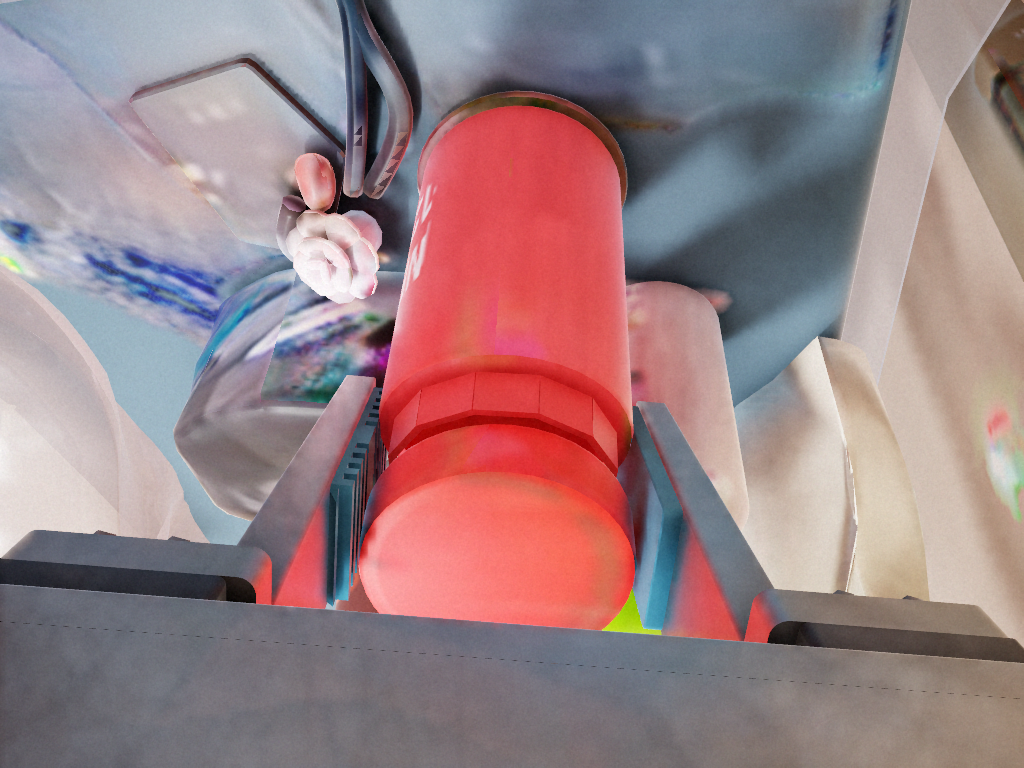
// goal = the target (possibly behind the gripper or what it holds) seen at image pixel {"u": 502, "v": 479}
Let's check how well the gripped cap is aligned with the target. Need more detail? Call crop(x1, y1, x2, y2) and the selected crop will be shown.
crop(230, 300, 620, 690)
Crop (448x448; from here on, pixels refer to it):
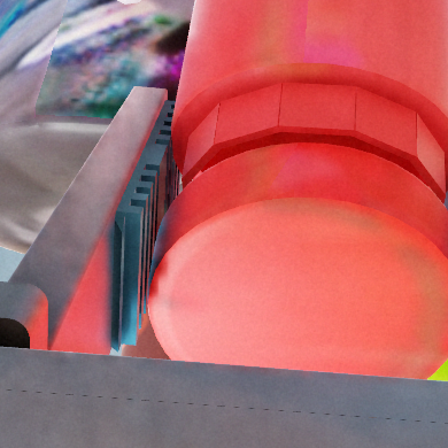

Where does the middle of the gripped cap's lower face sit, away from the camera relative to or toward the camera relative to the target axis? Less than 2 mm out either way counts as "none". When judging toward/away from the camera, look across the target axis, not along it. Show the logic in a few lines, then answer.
Leading end at [309, 259], target at [312, 206]
Gap along the axis ≈ 6.5 mm
Pushed straight on, it lands at [311, 223]
Its miss has a component of 17.2 px away from the camera
Scale that way ≈ 3.43 px/mm
Offset = 17.2 / 3.43 = 5.0 mm
Answer: away

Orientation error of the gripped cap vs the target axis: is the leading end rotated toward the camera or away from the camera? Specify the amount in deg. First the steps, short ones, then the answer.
If it were straight, the gripped cap would be seen about 60° from end-on
It's seen about 45° from end-on
Its rear end leans 60 - 45 = 15° toward the camera, so its leading end points away from the camera
Answer: away, 15 degrees

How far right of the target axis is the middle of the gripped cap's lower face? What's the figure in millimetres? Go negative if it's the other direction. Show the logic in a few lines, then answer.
Leading end at [309, 259], target at [312, 206]
Gap along the axis ≈ 6.5 mm
Pushed straight on, it lands at [311, 223]
Its miss has a component of 0.1 px left
Scale that way ≈ 6.33 px/mm
Offset = 0.1 / 6.33 = 0.0 mm
Answer: 0.0

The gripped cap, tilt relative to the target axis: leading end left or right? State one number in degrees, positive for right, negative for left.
-1

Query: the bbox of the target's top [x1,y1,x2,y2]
[182, 126, 444, 271]

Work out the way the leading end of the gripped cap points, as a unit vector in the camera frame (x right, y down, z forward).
[0.02, -0.58, 0.82]

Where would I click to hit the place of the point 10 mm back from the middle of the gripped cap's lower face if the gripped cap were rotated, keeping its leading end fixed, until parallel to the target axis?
[305, 318]
